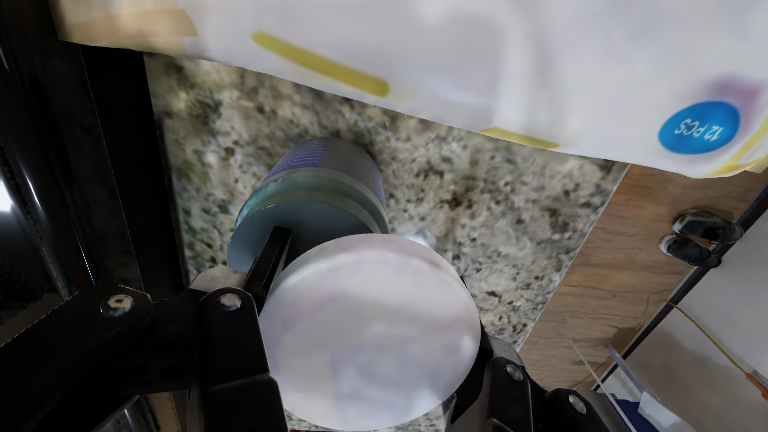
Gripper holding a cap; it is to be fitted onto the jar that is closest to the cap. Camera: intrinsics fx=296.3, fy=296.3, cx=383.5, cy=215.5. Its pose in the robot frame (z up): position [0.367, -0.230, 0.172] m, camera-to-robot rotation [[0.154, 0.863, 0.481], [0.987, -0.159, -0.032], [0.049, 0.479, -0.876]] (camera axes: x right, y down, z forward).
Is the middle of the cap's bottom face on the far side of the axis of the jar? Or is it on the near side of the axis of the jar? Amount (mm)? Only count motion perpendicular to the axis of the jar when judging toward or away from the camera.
Far side, 2 mm

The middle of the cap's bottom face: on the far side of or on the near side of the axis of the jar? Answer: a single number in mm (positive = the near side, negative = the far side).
-2

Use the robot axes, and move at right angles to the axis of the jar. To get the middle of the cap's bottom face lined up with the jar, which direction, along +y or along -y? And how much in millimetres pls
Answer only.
-y, 21 mm

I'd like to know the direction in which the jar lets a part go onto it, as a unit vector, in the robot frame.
[0.00, 0.00, -1.00]

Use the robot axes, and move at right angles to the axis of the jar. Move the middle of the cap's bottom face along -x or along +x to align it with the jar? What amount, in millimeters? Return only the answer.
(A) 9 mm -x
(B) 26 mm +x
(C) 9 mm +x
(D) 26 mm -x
A

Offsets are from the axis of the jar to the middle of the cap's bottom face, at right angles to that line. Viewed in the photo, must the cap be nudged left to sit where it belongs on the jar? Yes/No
Yes

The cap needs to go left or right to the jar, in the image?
Left

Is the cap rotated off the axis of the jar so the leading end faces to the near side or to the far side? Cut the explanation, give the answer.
Far side

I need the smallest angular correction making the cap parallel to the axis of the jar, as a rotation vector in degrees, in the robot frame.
[5, 9, 0]
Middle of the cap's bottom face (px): [368, 326]
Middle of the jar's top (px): [307, 270]
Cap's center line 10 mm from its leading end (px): [370, 349]
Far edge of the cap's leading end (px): [355, 403]
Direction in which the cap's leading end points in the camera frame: [-0.11, -0.33, 0.94]
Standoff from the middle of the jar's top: 22 mm
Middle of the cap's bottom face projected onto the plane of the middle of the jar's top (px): [368, 279]
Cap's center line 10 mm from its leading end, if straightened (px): [368, 353]
